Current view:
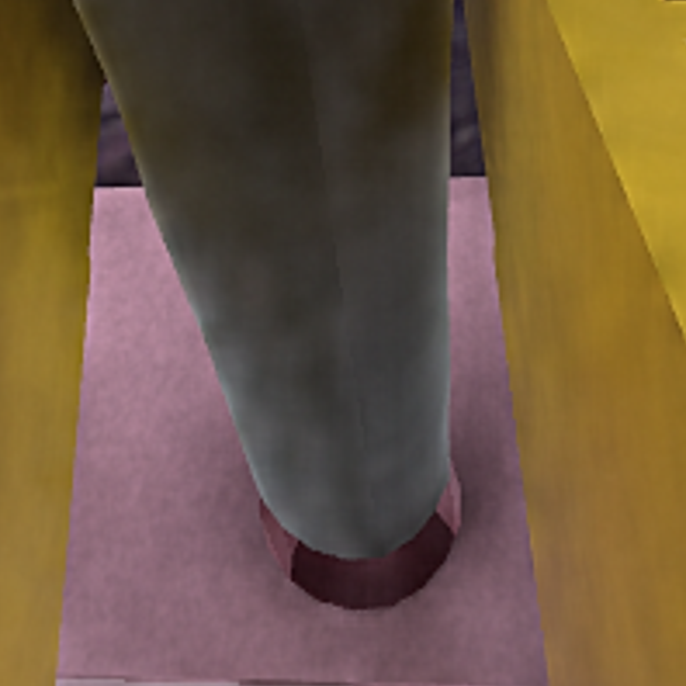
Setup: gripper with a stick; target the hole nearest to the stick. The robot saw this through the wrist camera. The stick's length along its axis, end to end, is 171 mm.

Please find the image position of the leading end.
[351, 455]
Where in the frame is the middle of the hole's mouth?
[358, 500]
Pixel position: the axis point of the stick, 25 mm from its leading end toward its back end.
[336, 371]
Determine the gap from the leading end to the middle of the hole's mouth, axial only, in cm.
0.93 cm
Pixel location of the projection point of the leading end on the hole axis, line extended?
[351, 471]
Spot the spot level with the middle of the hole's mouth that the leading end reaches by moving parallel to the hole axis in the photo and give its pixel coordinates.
[358, 484]
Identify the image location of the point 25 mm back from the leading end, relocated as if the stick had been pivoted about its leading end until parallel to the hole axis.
[327, 358]
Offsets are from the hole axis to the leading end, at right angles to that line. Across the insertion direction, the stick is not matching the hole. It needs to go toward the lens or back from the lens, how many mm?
Toward the lens, 1.7 mm.
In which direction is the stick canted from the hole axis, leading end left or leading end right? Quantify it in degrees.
left, 1°
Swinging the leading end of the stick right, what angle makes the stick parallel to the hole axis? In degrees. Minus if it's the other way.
1
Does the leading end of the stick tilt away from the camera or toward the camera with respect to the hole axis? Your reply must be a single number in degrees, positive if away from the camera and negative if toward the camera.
3
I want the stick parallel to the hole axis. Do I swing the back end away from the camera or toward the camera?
away
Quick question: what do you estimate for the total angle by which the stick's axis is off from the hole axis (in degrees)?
4°
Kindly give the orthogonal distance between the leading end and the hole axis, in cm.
0.18 cm
